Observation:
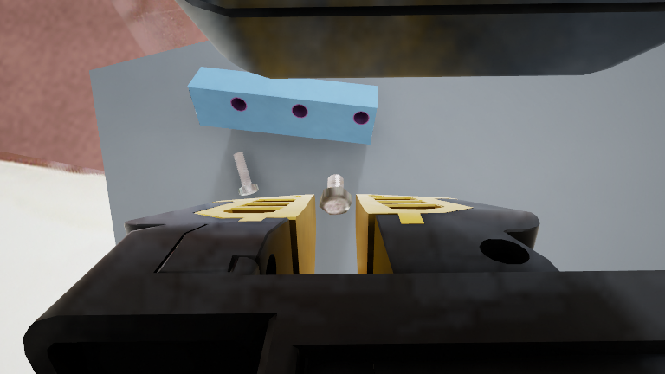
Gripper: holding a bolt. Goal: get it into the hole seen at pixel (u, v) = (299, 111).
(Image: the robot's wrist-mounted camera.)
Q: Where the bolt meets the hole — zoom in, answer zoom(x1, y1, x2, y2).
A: zoom(250, 40, 420, 210)
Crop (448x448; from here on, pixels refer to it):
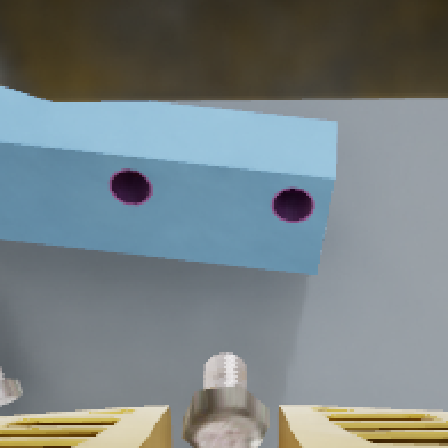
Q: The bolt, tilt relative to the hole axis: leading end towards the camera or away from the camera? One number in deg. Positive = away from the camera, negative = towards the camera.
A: 6
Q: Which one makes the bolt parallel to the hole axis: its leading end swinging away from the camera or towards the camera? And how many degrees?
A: towards, 6°
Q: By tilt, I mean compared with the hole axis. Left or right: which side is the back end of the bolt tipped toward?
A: Right
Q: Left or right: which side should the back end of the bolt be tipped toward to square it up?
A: Left
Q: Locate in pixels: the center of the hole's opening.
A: [130, 187]
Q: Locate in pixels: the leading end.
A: [225, 368]
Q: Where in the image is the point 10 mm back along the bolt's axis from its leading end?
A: [225, 419]
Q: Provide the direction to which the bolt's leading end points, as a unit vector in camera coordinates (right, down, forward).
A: [0.01, -0.70, 0.72]
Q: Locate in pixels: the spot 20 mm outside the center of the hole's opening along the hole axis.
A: [108, 263]
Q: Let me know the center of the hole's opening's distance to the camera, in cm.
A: 15.4 cm
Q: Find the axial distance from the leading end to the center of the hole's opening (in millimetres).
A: 39.2 mm
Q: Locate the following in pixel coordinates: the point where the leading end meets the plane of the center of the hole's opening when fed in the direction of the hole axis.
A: [248, 200]
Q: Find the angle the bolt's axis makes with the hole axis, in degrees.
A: 8°
